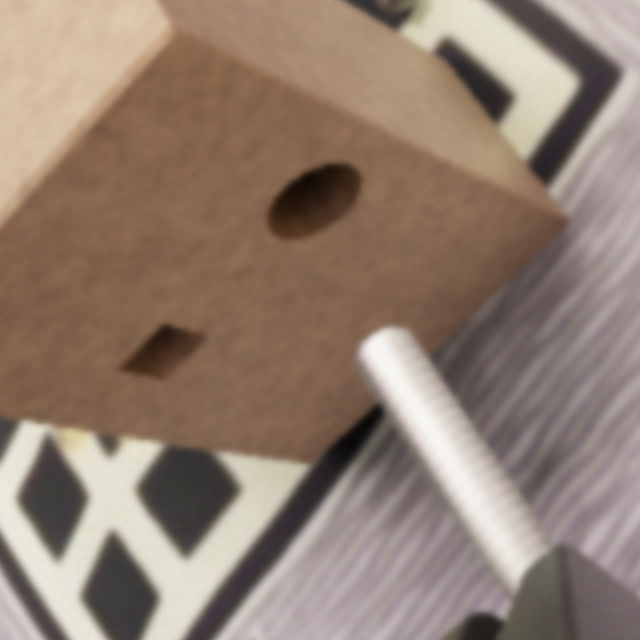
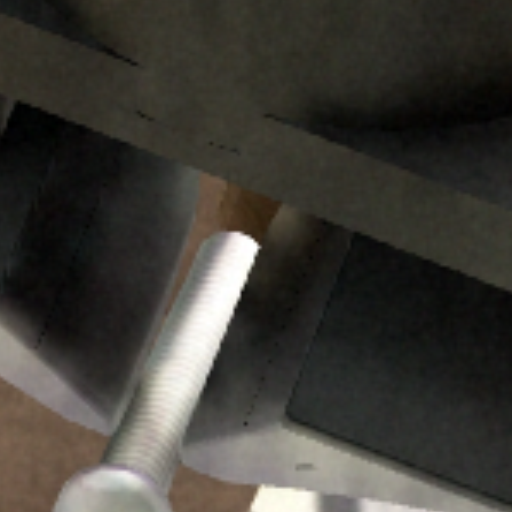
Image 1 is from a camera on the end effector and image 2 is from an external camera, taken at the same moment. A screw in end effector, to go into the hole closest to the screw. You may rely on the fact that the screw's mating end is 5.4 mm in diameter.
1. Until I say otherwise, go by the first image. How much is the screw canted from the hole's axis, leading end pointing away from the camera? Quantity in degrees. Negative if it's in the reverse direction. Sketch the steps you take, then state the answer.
If it were straight, the screw would be seen about 63° from end-on
It's seen about 68° from end-on
Its rear end leans 68 - 63 = 5° away from the camera, so its leading end points towards the camera
Answer: -5

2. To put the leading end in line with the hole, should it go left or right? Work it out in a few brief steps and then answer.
Leading end at (378, 342), hole at (314, 202)
Gap along the axis ≈ 15.1 mm
Pushed straight in, it lands at (295, 215)
Its miss has a component of 23.3 px left
Scale that way ≈ 11.13 px/mm
Offset = 23.3 / 11.13 = 2.1 mm
Answer: Right

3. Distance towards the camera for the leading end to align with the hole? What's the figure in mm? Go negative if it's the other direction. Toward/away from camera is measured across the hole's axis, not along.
+0.1
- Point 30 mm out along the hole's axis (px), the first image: (491, 464)
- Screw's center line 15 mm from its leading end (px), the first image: (473, 485)
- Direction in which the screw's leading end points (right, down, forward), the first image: [-0.53, -0.70, 0.49]
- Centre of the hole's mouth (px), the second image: (275, 209)
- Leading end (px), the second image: (233, 259)
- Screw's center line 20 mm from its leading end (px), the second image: (184, 366)
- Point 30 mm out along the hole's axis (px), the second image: (229, 346)
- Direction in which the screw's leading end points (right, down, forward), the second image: [0.14, -0.43, 0.89]
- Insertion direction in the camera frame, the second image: [0.08, -0.38, 0.92]
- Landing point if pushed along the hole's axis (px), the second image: (256, 192)
